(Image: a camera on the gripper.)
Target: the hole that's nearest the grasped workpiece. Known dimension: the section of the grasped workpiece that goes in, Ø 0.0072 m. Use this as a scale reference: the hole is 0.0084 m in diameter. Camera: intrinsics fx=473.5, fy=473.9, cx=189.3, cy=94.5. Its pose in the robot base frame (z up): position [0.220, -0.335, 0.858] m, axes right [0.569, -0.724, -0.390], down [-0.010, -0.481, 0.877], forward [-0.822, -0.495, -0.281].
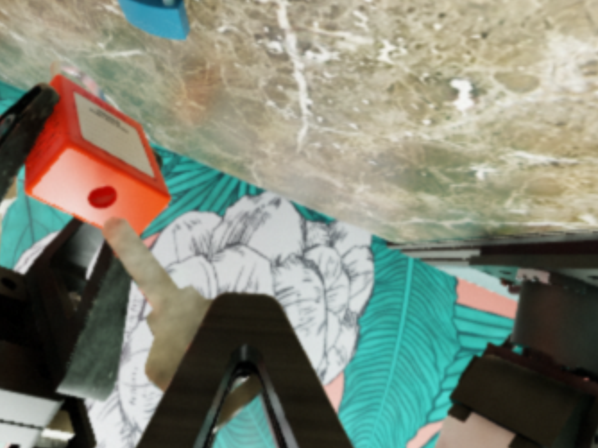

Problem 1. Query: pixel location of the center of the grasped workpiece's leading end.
(109, 221)
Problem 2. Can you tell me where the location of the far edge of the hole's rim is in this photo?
(105, 208)
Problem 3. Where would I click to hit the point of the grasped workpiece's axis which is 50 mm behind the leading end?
(225, 381)
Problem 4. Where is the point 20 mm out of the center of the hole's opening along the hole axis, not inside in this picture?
(113, 247)
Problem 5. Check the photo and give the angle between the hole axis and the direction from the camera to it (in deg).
38.9°
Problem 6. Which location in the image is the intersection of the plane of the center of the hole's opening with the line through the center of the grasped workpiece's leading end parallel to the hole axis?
(104, 197)
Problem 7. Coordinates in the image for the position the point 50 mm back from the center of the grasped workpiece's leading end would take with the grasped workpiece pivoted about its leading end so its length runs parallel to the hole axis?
(149, 407)
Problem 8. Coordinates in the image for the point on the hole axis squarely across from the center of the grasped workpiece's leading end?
(107, 221)
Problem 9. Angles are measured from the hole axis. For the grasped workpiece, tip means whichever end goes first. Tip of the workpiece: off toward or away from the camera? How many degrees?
Toward, 6.0°
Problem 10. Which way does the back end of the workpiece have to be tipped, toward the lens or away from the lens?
Toward the lens
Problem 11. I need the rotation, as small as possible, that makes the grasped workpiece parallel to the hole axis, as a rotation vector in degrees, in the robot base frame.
[-8, -9, 14]
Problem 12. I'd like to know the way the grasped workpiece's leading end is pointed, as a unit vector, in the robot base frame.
[-0.89, 0.28, -0.36]
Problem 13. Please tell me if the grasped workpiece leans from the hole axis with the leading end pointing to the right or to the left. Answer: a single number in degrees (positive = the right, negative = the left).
-17.7
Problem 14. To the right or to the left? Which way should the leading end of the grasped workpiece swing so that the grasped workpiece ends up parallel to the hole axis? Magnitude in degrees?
right, 17.7°
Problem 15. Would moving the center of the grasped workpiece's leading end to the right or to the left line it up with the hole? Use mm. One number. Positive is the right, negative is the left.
-0.4
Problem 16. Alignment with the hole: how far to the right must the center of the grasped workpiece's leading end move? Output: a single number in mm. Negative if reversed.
-0.4
